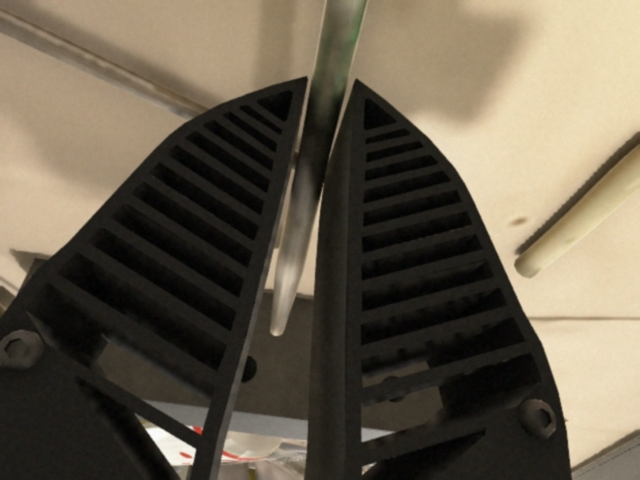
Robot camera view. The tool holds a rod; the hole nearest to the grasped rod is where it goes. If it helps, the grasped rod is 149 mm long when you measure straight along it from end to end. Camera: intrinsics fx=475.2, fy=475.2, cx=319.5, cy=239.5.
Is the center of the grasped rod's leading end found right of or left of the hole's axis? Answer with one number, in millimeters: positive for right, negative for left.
8.2
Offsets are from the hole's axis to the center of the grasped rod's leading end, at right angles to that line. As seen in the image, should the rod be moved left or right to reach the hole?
Left
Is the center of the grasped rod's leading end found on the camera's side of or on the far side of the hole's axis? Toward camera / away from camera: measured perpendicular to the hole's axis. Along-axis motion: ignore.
far side
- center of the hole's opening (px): (243, 368)
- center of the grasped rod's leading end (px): (276, 329)
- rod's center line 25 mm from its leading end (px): (285, 289)
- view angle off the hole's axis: 18 degrees
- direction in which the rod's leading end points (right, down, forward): [-0.16, 0.54, 0.83]
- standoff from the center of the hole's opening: 28.9 mm
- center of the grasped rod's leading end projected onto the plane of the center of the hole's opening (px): (269, 361)
